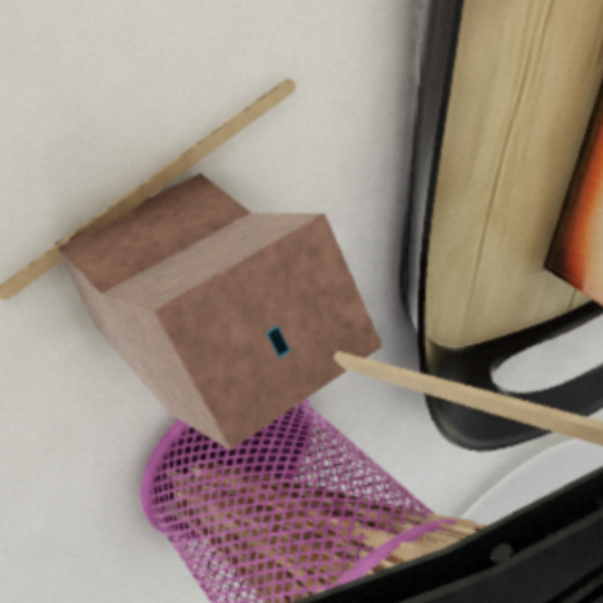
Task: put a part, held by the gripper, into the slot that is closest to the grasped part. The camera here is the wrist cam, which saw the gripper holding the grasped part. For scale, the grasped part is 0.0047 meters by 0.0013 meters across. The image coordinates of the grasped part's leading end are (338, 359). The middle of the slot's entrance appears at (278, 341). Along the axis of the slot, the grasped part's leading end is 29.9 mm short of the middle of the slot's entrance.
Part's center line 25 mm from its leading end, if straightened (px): (404, 379)

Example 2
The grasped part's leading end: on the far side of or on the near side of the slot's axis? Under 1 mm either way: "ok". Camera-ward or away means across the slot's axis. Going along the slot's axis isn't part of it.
ok

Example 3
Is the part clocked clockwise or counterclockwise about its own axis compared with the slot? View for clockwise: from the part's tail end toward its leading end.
Counterclockwise

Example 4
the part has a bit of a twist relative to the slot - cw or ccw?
ccw
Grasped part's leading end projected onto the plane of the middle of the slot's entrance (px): (277, 341)

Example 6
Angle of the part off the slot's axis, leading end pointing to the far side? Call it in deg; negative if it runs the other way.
-1
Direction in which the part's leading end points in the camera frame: [-0.57, -0.14, 0.81]
